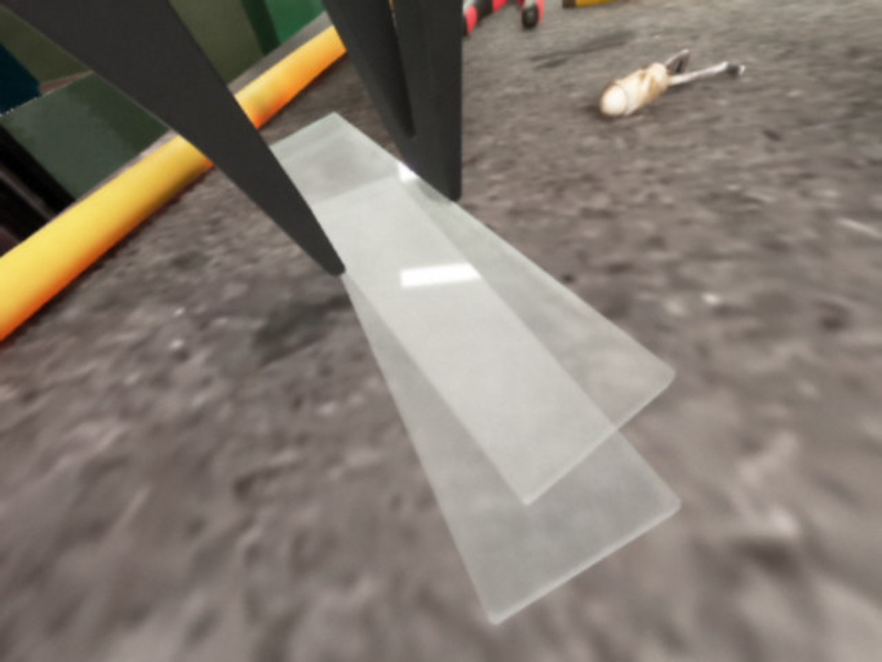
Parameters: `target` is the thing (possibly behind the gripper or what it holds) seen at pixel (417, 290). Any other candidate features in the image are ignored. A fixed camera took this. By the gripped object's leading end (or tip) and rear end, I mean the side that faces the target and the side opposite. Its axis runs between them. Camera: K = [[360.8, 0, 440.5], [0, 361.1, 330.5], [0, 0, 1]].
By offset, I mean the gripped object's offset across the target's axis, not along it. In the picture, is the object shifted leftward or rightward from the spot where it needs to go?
It's shifted leftward.
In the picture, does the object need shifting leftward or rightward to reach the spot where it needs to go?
It needs shifting rightward.
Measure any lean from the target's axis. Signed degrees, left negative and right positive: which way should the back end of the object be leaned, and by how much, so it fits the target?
+4°
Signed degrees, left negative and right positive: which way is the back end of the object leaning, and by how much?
-4°
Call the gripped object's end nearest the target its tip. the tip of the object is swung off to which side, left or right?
right
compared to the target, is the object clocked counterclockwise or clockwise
counterclockwise
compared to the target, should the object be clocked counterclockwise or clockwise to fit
clockwise
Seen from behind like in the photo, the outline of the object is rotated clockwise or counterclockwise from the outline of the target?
counterclockwise
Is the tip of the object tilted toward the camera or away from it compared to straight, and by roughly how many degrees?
Away from the camera, 7°
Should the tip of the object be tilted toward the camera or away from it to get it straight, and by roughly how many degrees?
Toward the camera, 7°
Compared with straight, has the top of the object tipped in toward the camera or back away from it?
It has tipped 7 degrees in toward the camera.
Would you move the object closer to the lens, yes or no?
Yes
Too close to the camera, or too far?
Too far.
